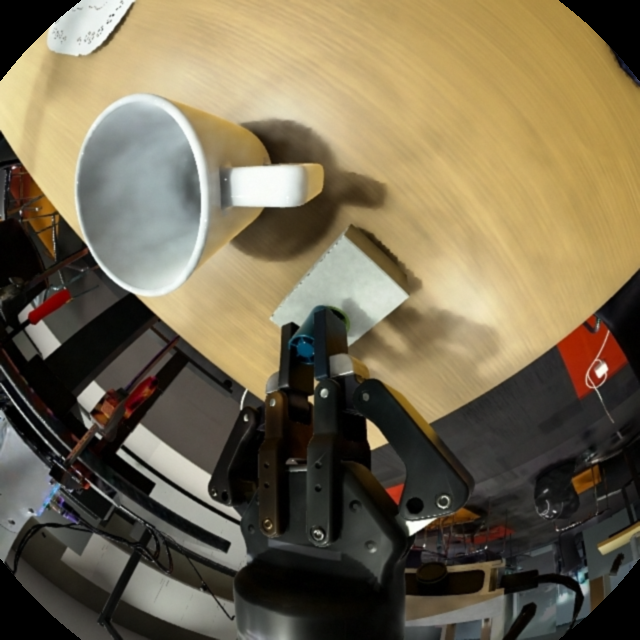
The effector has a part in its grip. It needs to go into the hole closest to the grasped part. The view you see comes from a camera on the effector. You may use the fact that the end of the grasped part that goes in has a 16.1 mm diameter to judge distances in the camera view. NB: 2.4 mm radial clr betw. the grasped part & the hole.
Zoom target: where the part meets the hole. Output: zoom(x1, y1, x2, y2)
zoom(270, 270, 370, 370)
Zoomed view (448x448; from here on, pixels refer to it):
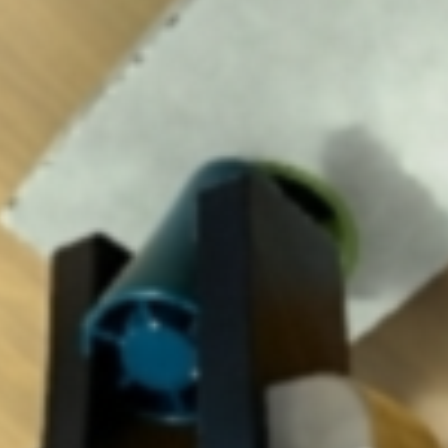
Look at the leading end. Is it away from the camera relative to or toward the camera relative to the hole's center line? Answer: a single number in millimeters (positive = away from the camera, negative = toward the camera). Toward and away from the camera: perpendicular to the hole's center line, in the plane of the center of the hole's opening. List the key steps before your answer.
Leading end at [234, 202], hole at [270, 239]
Gap along the axis ≈ 2.5 mm
Pushed straight in, it lands at [238, 192]
Its miss has a component of 31.5 px toward the camera
Scale that way ≈ 6.1 px/mm
Offset = 31.5 / 6.1 = 5.2 mm
Answer: -5.2
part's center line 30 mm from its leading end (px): [172, 332]
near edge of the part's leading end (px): [250, 160]
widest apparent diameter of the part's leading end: 104 px
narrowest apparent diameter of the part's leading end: 87 px
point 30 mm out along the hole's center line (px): [220, 374]
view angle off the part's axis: 33°
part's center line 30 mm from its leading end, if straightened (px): [177, 335]
